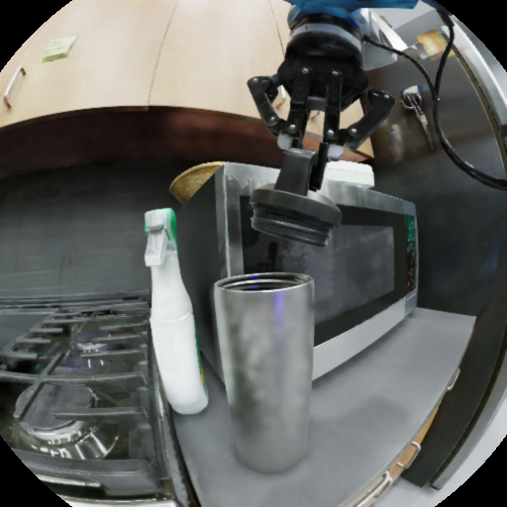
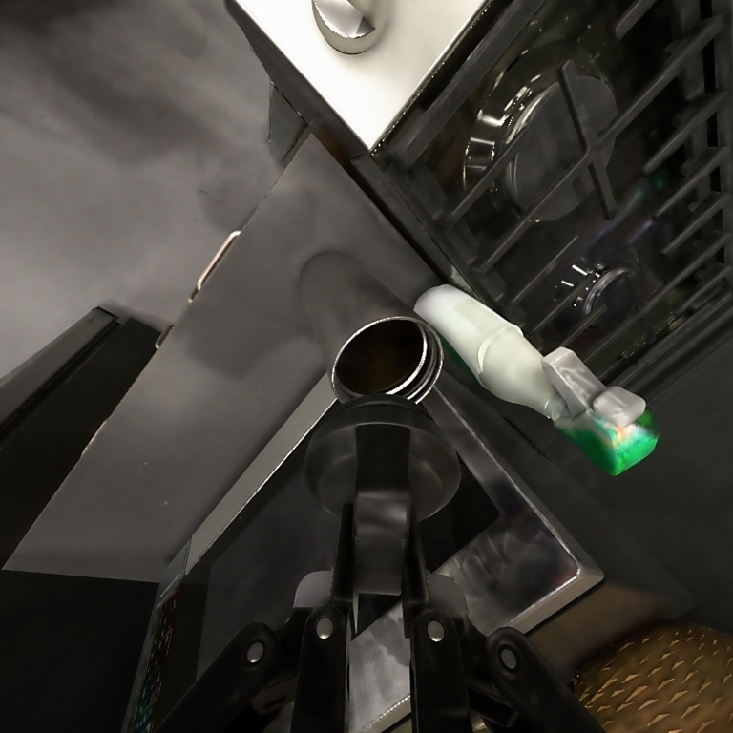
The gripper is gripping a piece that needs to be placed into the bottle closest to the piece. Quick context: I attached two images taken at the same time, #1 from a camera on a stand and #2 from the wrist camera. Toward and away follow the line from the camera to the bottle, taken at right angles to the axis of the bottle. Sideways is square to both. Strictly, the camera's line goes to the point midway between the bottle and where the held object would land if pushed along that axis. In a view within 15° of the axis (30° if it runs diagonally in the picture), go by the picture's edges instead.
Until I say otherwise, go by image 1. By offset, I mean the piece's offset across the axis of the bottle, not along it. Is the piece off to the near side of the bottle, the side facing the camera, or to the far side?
far
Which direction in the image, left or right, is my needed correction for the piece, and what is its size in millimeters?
Left, 20.6 mm
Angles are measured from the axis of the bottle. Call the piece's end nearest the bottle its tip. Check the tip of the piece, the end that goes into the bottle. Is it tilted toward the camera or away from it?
Away from it
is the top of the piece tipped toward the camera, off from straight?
yes
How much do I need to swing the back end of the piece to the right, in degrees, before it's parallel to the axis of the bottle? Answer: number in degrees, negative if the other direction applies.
-19
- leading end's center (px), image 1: (287,237)
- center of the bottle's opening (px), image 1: (263,280)
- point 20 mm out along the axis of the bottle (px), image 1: (262,253)
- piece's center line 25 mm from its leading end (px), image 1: (295,208)
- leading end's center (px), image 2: (380,436)
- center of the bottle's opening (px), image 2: (390,371)
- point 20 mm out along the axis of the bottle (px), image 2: (402,390)
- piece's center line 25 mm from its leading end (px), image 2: (380,473)
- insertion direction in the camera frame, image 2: [-0.28, -0.50, 0.82]
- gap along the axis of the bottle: 31.0 mm
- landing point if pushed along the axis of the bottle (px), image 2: (365,403)
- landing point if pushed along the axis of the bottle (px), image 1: (289,275)
